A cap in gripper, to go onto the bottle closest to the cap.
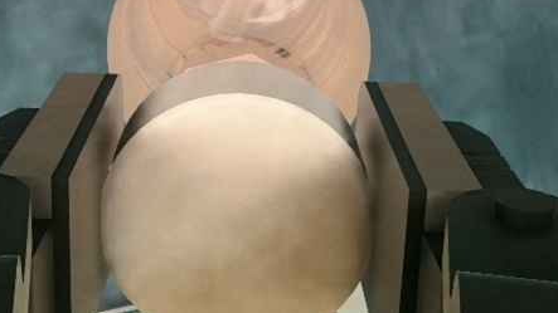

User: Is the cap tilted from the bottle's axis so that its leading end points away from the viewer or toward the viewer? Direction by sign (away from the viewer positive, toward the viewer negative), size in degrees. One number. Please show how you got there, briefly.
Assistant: If it were straight, the cap would be seen about 19° from end-on
It's seen about 22° from end-on
Its rear end leans 22 - 19 = 3° away from the viewer, so its leading end points toward the viewer
Answer: -3

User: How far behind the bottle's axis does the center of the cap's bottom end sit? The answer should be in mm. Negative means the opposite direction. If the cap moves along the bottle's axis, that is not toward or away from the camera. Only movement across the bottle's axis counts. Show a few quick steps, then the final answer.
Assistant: Leading end at x=237, y=180, bottle at x=238, y=136
Gap along the axis ≈ 24.5 mm
Pushed straight on, it lands at x=237, y=125
Its miss has a component of 10.8 px toward the viewer
Scale that way ≈ 6.61 px/mm
Offset = 10.8 / 6.61 = 1.6 mm
Answer: -1.6

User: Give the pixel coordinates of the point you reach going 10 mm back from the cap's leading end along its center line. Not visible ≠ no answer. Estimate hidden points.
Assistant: x=237, y=214

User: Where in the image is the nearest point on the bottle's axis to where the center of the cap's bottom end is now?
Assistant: x=237, y=193
